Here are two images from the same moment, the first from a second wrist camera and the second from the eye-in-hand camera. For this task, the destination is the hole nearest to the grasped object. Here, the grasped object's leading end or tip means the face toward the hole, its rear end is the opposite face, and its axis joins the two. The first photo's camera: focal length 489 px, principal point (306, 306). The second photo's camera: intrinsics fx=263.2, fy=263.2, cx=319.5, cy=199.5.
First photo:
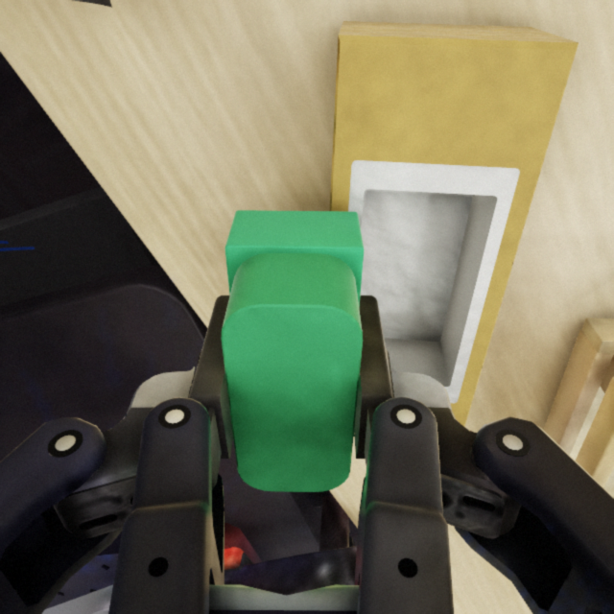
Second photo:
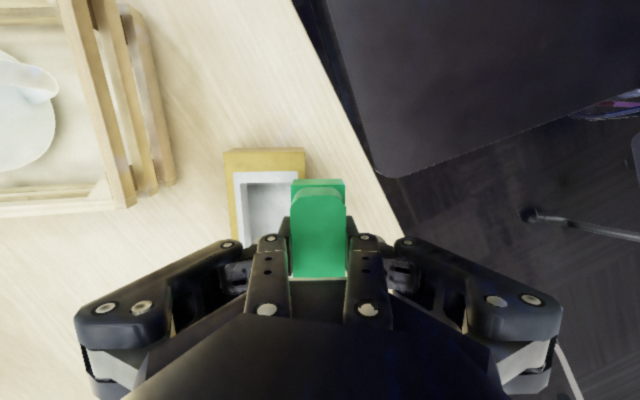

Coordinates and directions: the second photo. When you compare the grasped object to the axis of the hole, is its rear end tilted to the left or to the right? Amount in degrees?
Left, 5°
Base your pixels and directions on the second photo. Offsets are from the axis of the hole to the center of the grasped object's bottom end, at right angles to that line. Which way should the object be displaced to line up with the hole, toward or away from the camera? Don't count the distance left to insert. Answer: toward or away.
away
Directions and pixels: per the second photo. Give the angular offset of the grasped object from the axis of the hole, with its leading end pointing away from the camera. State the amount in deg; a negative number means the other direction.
1
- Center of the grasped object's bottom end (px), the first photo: (297, 311)
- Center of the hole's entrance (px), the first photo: (412, 300)
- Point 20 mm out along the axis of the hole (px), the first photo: (419, 343)
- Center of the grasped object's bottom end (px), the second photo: (318, 225)
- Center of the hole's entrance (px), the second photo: (269, 230)
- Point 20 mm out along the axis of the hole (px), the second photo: (266, 242)
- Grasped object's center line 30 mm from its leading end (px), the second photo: (318, 244)
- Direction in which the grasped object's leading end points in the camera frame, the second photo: [-0.01, -0.25, 0.97]
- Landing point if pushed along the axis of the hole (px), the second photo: (317, 223)
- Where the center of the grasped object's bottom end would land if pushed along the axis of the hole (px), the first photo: (298, 302)
